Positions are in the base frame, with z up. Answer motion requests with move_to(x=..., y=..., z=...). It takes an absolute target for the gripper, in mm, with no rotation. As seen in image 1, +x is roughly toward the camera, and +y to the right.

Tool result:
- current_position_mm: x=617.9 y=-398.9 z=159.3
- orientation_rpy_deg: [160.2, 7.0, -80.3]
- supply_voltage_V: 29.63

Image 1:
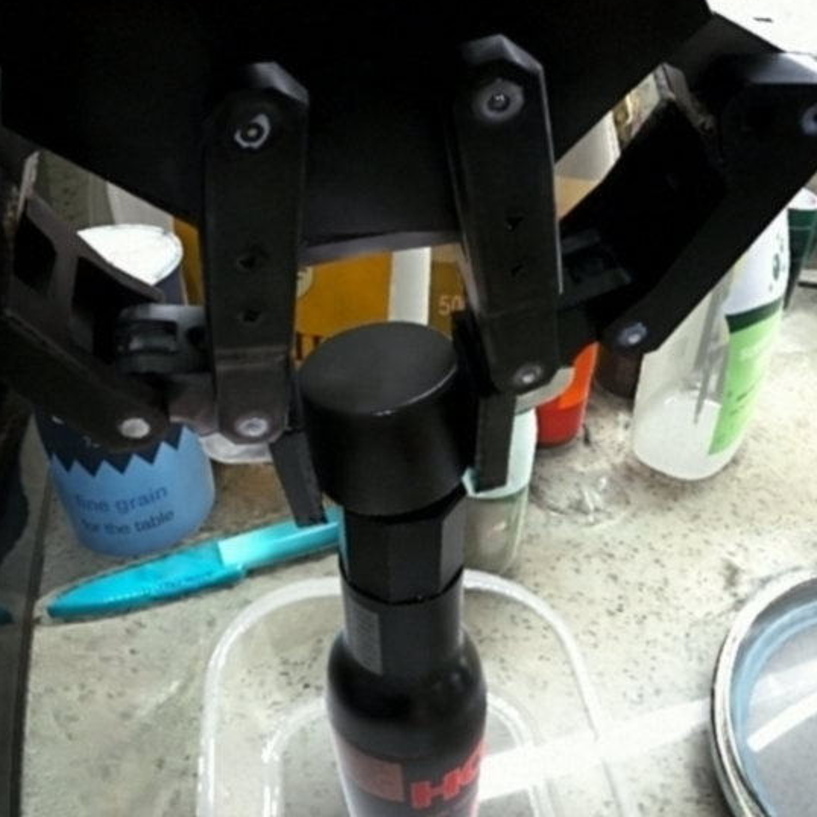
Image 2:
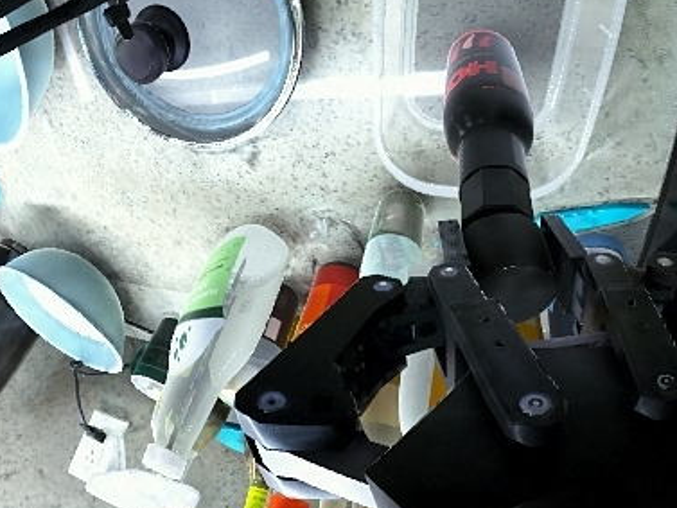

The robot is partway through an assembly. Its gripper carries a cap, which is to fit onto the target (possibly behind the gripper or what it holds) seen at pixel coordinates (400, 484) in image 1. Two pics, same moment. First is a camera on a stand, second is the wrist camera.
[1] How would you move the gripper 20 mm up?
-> move_to(x=617.9, y=-398.9, z=179.3)
